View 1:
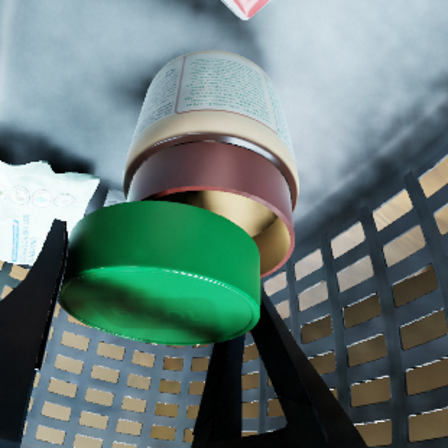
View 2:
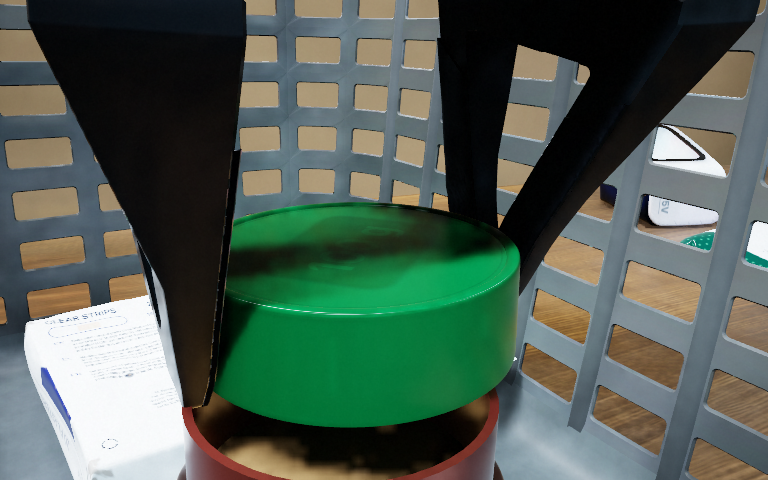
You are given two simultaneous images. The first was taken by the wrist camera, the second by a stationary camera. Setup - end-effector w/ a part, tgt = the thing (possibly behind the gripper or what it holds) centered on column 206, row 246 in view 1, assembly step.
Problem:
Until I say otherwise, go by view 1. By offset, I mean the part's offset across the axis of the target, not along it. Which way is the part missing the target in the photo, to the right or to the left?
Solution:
It's missing it to the left.
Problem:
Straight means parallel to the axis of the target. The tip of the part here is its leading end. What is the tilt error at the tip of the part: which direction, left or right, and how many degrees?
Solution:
Left, 2°
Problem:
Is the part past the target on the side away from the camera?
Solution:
Yes
